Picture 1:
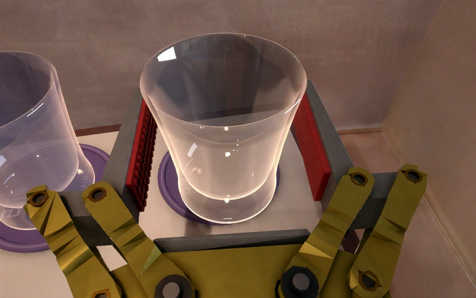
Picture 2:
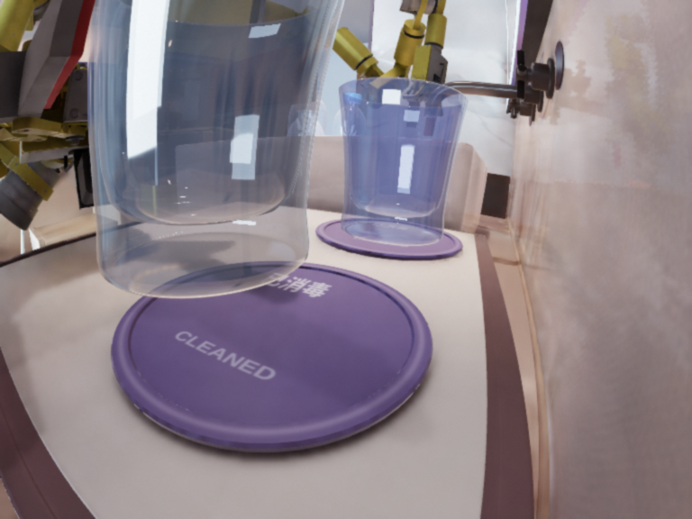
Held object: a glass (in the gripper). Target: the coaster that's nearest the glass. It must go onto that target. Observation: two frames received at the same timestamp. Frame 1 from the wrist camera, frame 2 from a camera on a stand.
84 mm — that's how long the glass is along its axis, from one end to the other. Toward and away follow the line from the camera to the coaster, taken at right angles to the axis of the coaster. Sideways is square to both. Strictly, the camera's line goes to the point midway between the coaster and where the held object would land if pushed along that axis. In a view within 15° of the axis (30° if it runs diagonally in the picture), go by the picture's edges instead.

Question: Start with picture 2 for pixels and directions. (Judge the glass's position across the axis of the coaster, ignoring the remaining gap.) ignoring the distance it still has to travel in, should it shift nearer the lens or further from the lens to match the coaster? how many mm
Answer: nearer the lens, 13 mm

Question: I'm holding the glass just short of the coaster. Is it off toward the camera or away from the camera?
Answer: It's off away from the camera.

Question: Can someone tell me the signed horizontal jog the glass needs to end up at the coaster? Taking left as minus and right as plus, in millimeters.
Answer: +18 mm

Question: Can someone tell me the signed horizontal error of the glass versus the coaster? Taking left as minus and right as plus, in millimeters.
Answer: -18 mm

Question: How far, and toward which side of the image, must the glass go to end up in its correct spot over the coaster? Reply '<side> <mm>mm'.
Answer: right 18mm
